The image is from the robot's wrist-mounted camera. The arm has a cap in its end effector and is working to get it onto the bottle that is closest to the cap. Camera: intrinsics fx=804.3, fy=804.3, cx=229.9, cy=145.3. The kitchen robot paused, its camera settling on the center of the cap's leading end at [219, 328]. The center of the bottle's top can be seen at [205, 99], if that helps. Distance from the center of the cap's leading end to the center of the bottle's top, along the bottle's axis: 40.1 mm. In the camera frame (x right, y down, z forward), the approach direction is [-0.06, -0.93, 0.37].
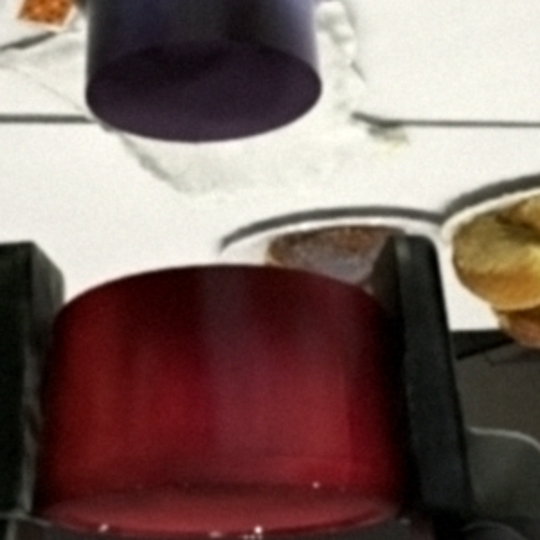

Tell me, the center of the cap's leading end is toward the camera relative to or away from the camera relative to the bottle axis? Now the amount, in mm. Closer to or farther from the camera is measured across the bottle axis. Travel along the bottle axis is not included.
0 mm

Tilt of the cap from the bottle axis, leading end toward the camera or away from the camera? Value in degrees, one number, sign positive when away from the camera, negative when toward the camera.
+10

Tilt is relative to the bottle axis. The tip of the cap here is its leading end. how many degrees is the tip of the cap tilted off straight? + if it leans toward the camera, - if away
-10°

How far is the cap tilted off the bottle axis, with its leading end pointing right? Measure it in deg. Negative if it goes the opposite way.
+3

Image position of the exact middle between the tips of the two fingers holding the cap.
[216, 241]

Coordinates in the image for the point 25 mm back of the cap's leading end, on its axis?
[220, 500]

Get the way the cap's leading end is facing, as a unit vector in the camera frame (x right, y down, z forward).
[-0.01, -0.84, 0.54]

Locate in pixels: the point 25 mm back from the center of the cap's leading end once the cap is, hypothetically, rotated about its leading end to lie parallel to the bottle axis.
[229, 501]

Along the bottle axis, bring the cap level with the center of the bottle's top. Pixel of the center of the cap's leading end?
[207, 98]

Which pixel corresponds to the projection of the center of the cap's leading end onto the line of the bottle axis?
[216, 329]
